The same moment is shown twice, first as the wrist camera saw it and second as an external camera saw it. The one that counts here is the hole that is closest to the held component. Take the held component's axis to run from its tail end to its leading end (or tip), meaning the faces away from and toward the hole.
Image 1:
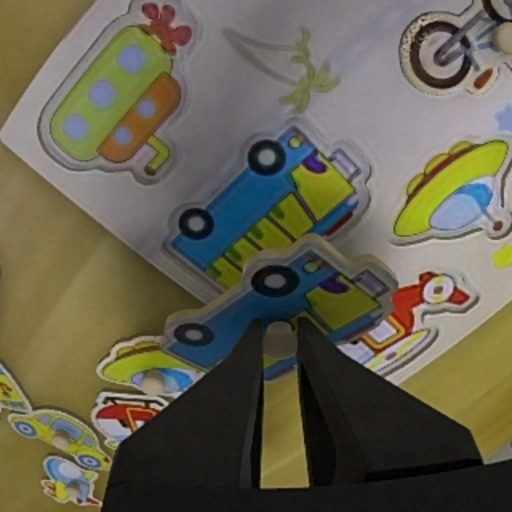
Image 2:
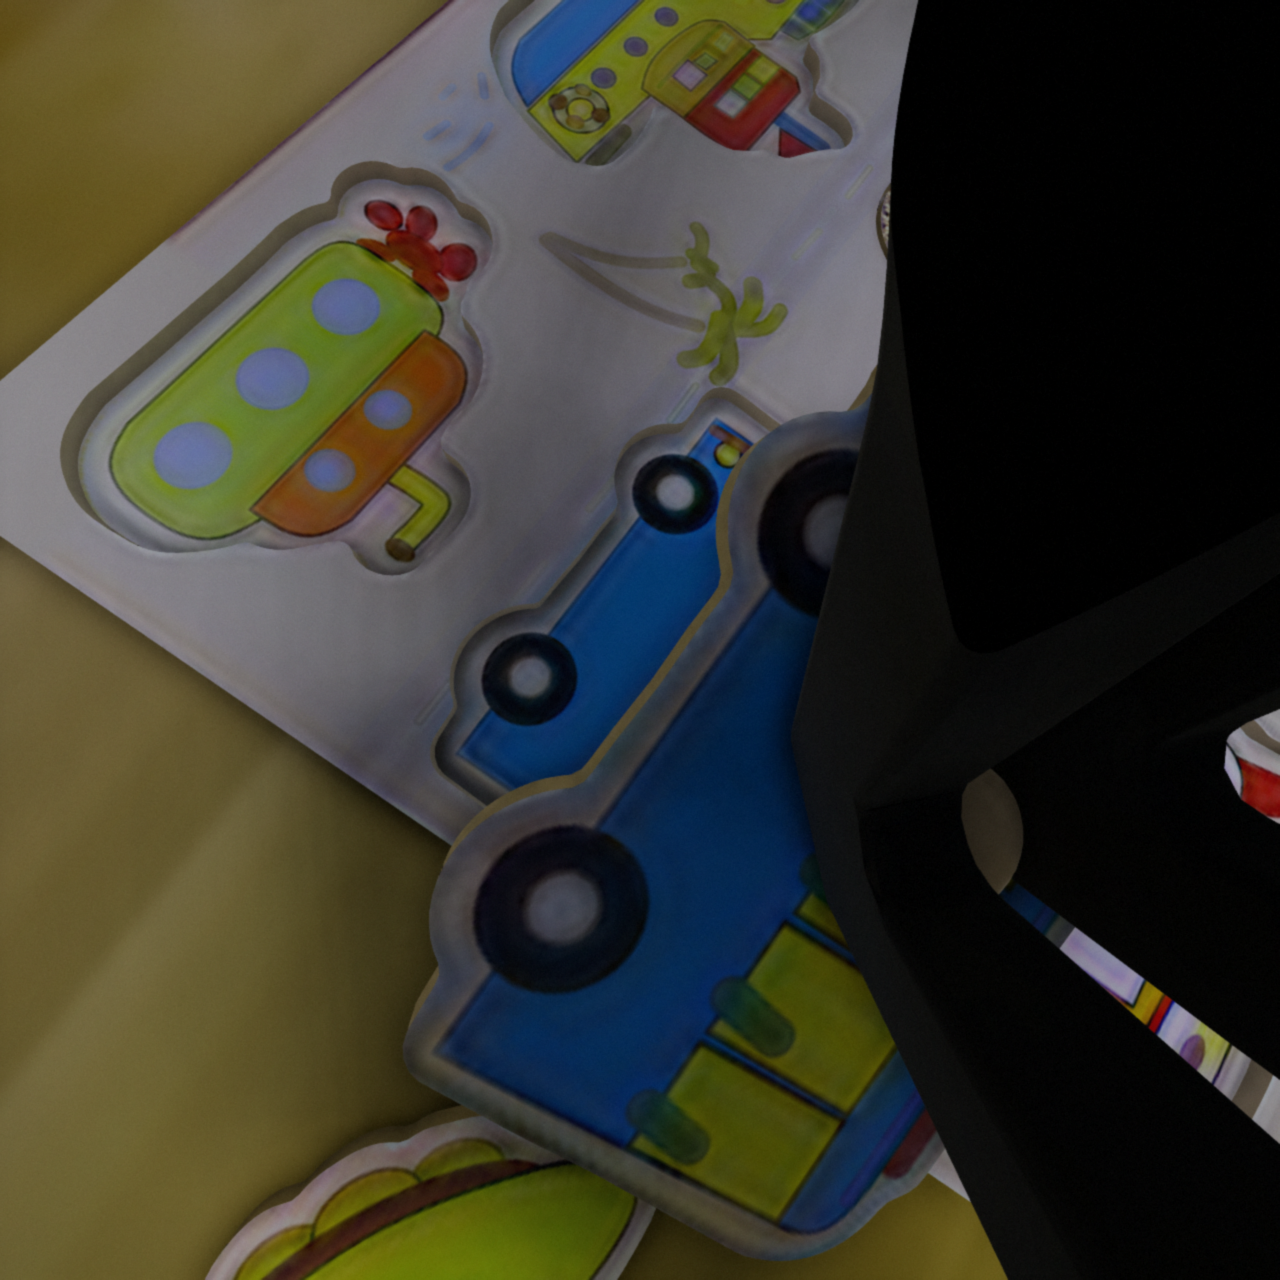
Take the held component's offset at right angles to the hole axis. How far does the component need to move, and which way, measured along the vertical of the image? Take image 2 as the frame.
22 mm toward the top
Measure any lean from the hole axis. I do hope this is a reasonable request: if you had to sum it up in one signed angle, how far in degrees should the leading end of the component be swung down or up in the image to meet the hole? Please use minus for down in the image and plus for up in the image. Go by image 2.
-15°
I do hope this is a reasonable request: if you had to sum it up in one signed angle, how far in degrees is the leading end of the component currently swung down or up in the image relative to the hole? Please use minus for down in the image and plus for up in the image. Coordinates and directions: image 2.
+15°
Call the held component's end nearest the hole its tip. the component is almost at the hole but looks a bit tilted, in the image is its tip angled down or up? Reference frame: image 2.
its tip is angled up.
